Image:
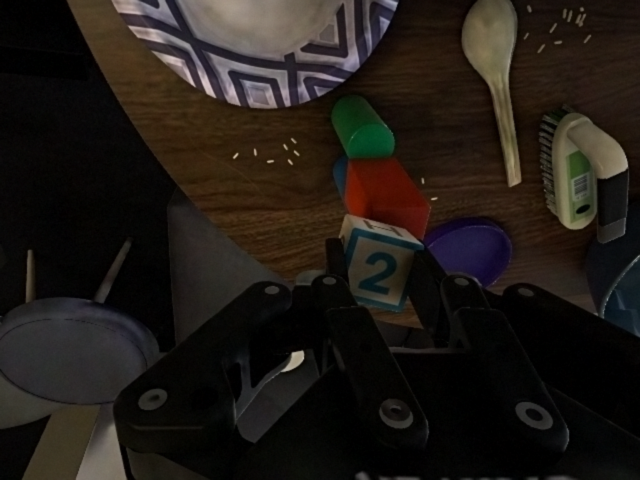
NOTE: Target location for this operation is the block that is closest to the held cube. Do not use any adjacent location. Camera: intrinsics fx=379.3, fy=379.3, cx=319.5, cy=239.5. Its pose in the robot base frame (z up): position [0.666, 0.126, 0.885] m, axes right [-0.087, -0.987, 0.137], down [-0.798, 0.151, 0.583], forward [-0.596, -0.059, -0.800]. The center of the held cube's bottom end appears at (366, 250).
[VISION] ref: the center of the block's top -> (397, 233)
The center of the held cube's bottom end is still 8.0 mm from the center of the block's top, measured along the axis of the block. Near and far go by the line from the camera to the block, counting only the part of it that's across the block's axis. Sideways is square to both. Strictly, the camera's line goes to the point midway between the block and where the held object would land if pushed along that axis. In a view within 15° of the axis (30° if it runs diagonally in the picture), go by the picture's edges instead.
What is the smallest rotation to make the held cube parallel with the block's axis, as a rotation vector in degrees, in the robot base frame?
[3, -22, 0]
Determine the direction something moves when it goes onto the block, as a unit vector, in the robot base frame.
[0.00, 0.00, -1.00]
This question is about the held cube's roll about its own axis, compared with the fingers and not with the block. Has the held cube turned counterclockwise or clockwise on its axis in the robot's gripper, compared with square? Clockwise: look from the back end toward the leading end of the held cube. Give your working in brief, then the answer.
Across its leading end, its midline runs from (336, 243) to (396, 258)
Square in the fingers, that would run from (335, 250) to (398, 251)
So it's rolled about 13° clockwise
=> Clockwise
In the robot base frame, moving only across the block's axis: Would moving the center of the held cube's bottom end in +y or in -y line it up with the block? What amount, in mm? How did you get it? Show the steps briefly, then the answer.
Move right ≈ 17.2 mm, along [0.34, -0.94, 0.00]
Move away from the camera ≈ 4.5 mm, along [-0.94, -0.34, 0.00]
y: 17.2 × -0.94 + 4.5 × -0.34 = -17.7 mm
=> -y, 17.7 mm
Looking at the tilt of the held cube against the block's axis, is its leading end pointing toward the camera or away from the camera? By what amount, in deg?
Away, 22°
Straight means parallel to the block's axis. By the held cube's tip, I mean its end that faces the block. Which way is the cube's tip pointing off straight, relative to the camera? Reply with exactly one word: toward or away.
away
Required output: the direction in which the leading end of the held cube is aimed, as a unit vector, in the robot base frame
[-0.37, -0.06, -0.93]
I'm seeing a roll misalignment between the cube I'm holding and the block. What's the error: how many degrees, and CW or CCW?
14° CW
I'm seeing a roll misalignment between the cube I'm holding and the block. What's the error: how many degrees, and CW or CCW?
14° CW
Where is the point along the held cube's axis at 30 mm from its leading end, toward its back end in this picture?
(378, 271)
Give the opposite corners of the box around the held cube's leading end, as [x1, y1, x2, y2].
[328, 212, 406, 286]
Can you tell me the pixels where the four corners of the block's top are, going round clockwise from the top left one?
(372, 208), (432, 206), (420, 255), (365, 258)
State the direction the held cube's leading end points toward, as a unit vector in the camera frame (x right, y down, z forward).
[-0.04, -0.25, 0.97]
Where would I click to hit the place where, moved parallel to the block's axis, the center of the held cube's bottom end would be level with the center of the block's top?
(363, 241)
